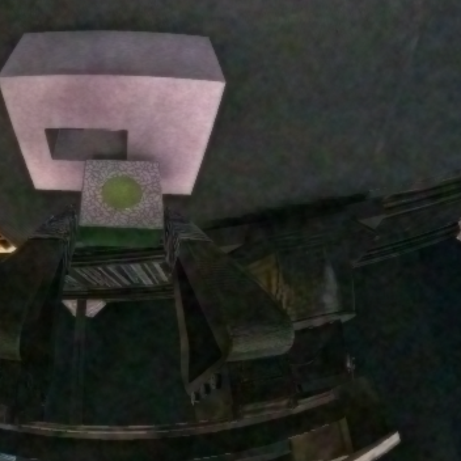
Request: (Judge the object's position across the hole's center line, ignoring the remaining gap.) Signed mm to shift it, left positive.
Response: 18.7 mm
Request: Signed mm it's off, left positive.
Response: -18.7 mm
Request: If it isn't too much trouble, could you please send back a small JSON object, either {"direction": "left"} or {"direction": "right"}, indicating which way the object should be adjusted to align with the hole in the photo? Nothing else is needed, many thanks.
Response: {"direction": "left"}
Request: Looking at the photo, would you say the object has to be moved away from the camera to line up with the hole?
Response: No
